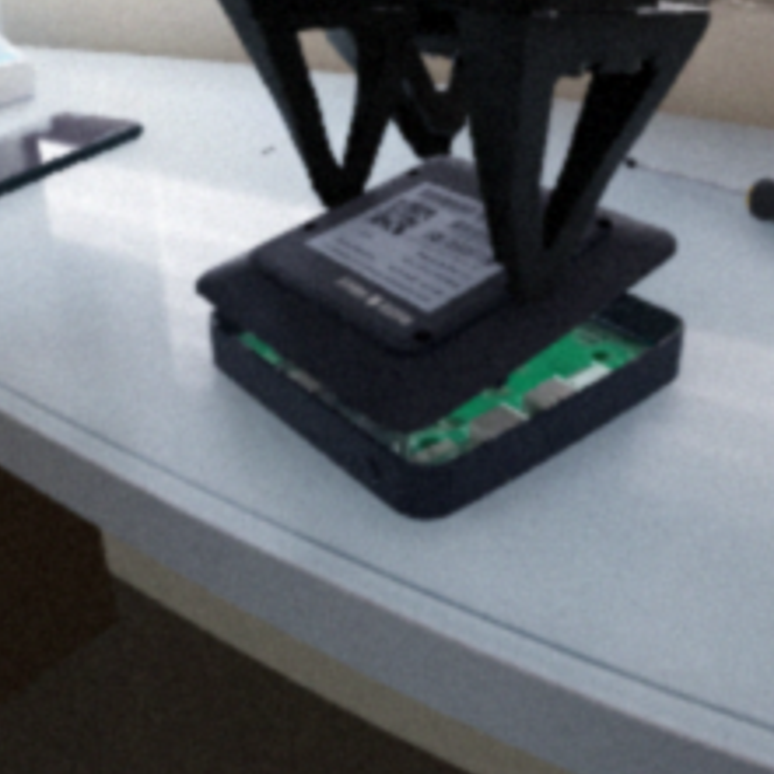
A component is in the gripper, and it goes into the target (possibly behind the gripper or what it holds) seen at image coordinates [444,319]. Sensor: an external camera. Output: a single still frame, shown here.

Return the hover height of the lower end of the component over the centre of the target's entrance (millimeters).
16.3

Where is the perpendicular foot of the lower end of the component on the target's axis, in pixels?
(444, 270)

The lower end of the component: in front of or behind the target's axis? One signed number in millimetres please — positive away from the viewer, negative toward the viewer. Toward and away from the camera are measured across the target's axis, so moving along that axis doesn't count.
-3.3

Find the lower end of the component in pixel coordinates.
(430, 275)

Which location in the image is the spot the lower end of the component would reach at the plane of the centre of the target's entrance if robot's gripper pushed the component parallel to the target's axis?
(430, 324)

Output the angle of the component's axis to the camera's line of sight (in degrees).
59

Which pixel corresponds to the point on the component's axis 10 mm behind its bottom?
(426, 245)

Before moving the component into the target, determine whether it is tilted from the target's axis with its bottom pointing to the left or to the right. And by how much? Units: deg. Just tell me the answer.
7° right

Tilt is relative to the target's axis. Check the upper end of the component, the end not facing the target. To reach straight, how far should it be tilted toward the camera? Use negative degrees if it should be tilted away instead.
-6°

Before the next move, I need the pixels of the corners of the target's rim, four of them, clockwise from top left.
(201, 312), (454, 222), (692, 321), (424, 474)

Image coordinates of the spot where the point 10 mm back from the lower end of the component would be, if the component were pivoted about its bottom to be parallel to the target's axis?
(430, 243)
